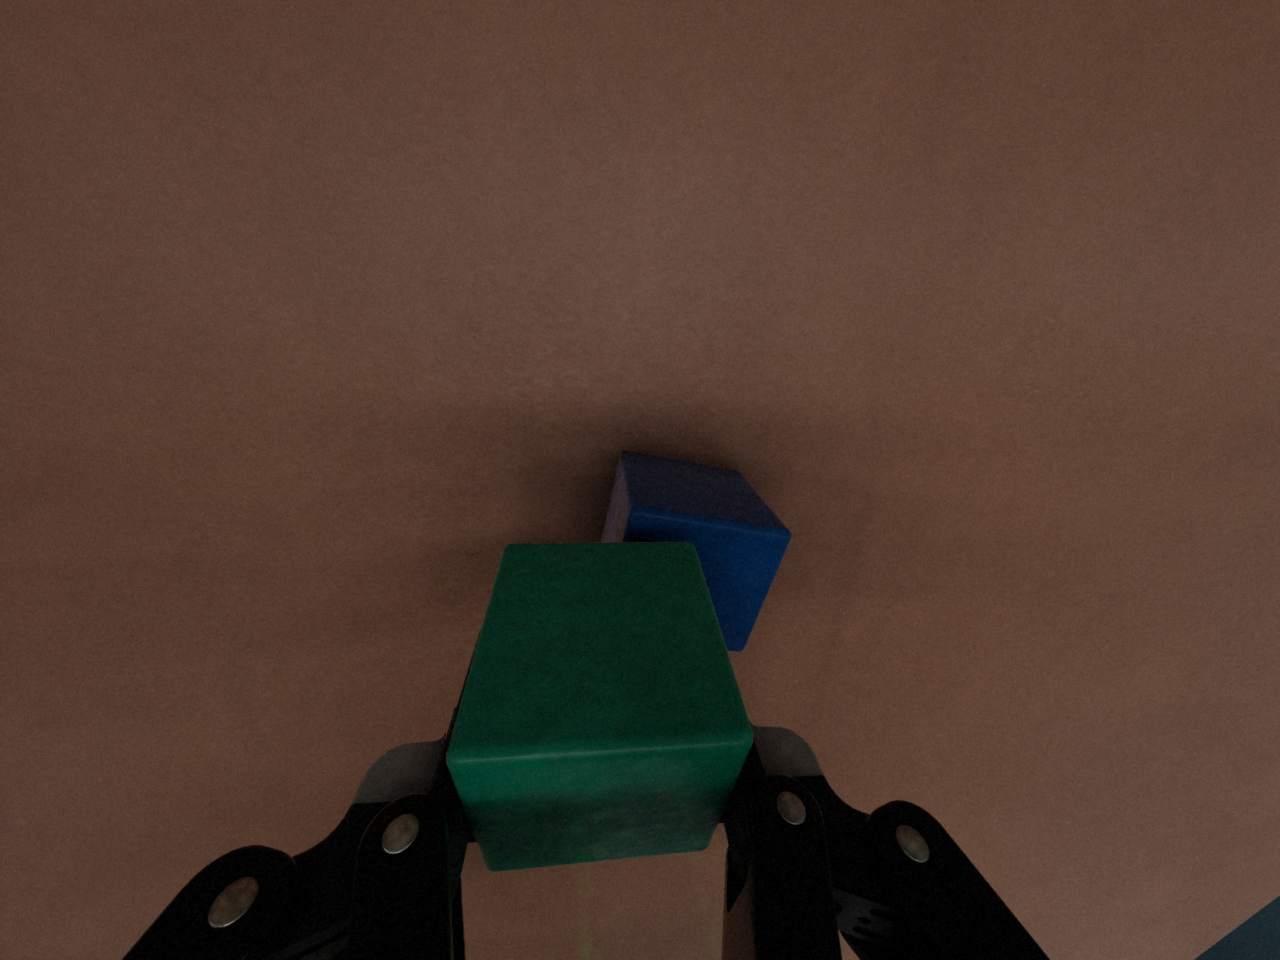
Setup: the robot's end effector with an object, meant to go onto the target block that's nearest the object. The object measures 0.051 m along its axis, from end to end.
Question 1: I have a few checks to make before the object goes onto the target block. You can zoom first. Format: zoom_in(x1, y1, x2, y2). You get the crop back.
zoom_in(240, 320, 830, 910)
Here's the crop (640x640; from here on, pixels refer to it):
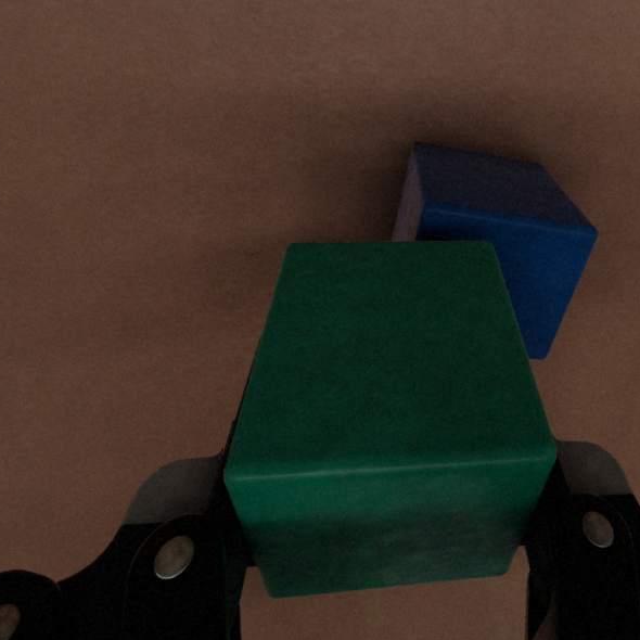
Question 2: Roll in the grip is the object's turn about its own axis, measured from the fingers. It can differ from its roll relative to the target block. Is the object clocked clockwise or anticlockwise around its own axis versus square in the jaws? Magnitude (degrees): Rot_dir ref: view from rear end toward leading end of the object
3 degrees anticlockwise
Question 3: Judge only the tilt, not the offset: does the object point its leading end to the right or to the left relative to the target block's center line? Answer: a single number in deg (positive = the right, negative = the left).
1
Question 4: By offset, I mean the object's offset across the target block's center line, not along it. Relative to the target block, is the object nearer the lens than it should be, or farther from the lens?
Nearer
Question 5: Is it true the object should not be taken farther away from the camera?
No
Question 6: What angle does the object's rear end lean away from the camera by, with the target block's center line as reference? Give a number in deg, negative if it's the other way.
9
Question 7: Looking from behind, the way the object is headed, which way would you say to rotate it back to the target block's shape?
Clockwise.
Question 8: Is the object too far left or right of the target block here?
left
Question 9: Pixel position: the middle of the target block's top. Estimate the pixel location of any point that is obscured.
(492,292)
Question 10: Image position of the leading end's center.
(390,308)
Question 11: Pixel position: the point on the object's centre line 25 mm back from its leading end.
(392,397)
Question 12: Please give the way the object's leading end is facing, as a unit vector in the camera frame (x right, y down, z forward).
[-0.09, -0.53, 0.84]
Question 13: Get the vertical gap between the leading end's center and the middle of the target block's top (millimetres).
4
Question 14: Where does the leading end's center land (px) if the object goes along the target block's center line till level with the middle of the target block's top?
(390,297)
